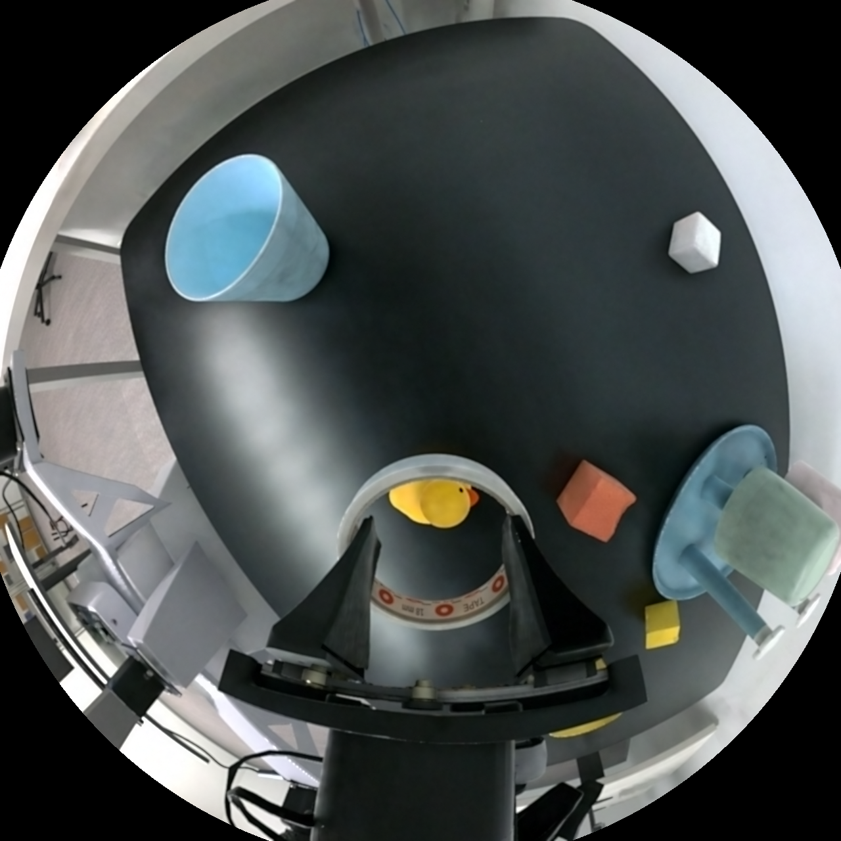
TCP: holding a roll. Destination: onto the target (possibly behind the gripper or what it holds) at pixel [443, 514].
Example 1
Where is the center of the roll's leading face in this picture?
(435, 541)

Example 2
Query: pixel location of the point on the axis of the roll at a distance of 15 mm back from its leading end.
(436, 557)

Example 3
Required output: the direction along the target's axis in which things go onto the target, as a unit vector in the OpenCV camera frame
[0.10, -0.20, 0.97]

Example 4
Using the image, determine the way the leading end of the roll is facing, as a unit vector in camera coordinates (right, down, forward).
[0.02, -0.12, 0.99]

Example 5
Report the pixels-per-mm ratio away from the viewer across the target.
1.6

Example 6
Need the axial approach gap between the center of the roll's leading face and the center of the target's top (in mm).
17.5 mm

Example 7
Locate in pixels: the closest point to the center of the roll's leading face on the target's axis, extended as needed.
(442, 531)

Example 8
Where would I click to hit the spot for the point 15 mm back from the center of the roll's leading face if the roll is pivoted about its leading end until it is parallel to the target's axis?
(433, 560)

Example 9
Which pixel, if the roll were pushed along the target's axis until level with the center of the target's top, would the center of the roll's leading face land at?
(437, 523)

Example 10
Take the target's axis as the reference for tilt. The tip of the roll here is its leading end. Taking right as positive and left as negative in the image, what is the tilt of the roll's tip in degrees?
-4°

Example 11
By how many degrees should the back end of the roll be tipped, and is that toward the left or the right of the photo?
4°, toward the left.

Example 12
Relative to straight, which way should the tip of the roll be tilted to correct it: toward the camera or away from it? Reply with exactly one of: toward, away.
toward

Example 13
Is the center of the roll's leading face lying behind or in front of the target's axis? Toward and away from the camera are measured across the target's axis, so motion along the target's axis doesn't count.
behind

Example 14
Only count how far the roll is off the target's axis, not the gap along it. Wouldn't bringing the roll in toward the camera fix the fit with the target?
Yes

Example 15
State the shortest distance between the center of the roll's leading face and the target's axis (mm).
7.1 mm
